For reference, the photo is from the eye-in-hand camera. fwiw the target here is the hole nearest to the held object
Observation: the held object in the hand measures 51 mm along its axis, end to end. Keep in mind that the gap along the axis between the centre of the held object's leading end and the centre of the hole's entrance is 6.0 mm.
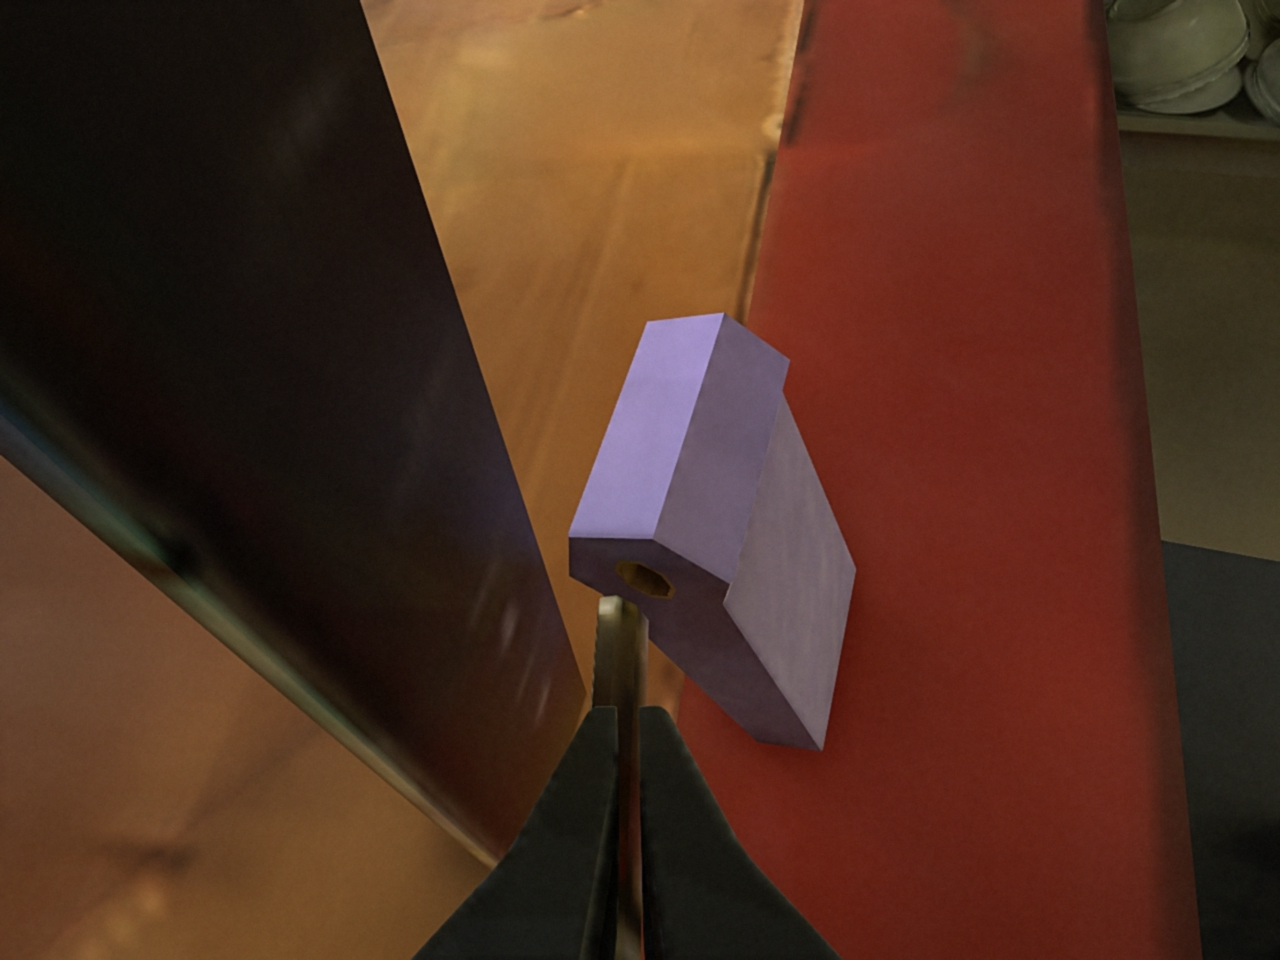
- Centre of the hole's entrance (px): (645, 580)
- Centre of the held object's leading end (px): (623, 611)
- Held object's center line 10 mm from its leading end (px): (620, 669)
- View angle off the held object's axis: 52°
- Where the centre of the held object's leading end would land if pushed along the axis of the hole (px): (634, 576)
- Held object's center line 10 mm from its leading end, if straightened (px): (602, 675)
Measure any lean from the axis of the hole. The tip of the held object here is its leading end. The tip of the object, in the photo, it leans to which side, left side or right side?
left
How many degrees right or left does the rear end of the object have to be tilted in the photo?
12° left.
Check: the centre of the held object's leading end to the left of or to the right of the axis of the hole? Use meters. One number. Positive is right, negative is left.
-0.002
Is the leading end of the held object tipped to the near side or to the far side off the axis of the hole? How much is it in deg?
18° to the far side
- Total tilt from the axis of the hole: 21°
